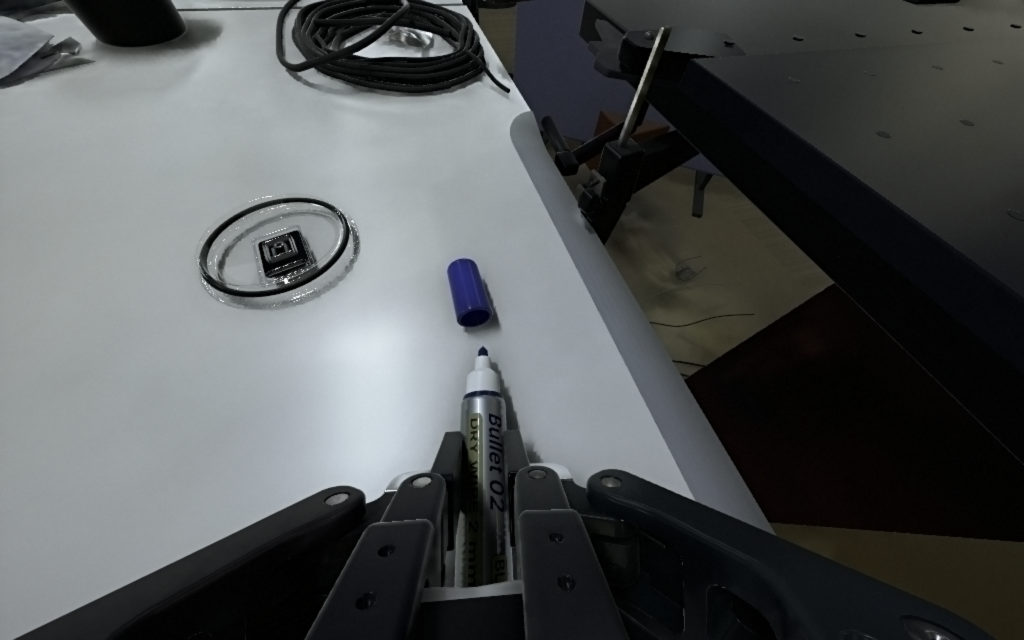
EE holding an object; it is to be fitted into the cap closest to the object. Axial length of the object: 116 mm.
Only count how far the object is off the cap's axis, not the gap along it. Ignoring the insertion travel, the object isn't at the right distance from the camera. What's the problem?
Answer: It's too close to the camera.
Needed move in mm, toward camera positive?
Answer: -3.9 mm
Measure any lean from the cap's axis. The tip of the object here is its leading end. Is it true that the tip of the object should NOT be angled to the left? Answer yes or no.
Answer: no
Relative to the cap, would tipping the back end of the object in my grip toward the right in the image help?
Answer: Yes
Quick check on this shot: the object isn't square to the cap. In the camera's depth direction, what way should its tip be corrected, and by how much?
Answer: Toward the camera, 2°
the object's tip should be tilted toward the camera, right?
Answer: yes
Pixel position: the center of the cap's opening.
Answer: [475, 318]
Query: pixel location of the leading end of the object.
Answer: [482, 345]
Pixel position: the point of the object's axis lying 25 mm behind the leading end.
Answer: [483, 396]
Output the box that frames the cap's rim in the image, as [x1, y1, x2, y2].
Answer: [460, 309, 489, 326]
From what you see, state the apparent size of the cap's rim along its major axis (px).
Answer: 30
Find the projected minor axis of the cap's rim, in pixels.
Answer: 15
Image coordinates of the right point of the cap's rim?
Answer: [489, 314]
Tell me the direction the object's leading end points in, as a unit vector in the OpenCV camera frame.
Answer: [-0.06, -0.85, 0.53]
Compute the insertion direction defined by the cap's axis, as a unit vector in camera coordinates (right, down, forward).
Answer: [-0.28, -0.83, 0.48]
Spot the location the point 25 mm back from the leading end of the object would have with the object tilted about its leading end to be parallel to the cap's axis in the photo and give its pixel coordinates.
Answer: [496, 394]
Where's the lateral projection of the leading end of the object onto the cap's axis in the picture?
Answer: [483, 348]
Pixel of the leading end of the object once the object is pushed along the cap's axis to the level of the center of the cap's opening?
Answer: [474, 314]
